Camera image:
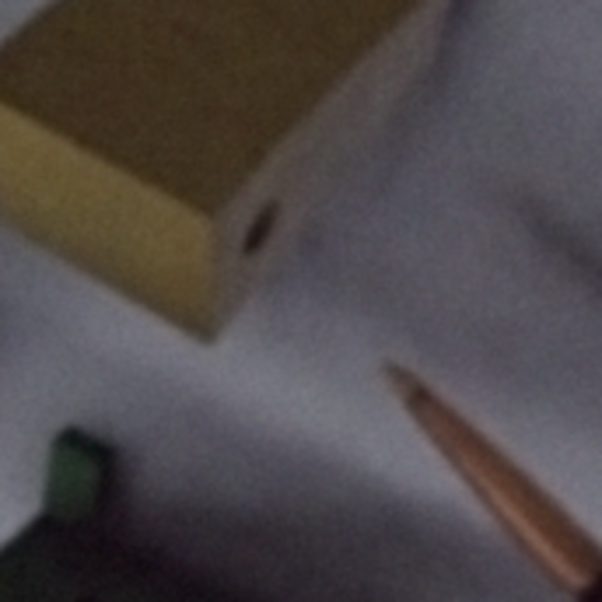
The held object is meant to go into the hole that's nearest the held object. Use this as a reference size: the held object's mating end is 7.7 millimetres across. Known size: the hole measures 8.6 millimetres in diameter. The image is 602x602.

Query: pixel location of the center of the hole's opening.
(261, 228)
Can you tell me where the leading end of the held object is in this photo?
(382, 362)
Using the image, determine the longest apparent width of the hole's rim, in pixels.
66
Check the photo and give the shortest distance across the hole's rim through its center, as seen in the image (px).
19
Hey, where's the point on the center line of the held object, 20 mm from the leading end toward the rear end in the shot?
(484, 467)
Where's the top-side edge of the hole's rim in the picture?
(277, 200)
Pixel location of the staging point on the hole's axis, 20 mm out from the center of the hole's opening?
(389, 299)
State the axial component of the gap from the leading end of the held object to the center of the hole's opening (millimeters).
22
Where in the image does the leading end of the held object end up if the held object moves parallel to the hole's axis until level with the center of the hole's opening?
(246, 284)
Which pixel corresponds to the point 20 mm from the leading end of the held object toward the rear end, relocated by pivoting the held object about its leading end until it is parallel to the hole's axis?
(510, 433)
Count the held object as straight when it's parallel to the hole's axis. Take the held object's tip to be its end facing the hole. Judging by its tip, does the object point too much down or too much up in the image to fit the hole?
up
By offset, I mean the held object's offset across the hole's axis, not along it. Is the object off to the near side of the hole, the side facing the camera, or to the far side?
far
